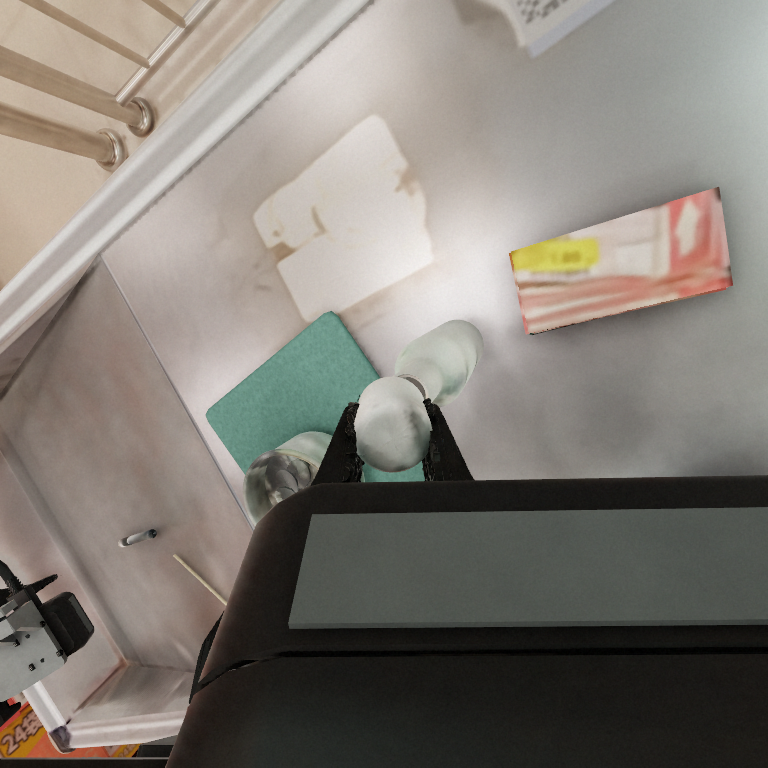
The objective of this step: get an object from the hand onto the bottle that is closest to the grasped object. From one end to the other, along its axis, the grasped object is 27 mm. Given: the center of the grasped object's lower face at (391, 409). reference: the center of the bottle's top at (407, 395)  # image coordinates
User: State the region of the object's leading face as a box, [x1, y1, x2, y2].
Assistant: [357, 376, 425, 440]

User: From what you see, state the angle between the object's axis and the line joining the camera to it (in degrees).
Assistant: 18°

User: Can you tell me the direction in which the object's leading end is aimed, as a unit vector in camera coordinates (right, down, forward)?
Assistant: [0.01, -0.26, 0.97]

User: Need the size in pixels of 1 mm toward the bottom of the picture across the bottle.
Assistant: 2.4

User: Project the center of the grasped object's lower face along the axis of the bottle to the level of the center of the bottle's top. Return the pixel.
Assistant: (407, 394)

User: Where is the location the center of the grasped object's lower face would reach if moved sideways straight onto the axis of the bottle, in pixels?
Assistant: (391, 410)

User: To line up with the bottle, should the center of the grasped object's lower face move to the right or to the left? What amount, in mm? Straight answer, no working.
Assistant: right, 0.1 mm

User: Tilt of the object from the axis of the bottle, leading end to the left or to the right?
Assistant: left

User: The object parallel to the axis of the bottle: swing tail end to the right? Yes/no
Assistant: no
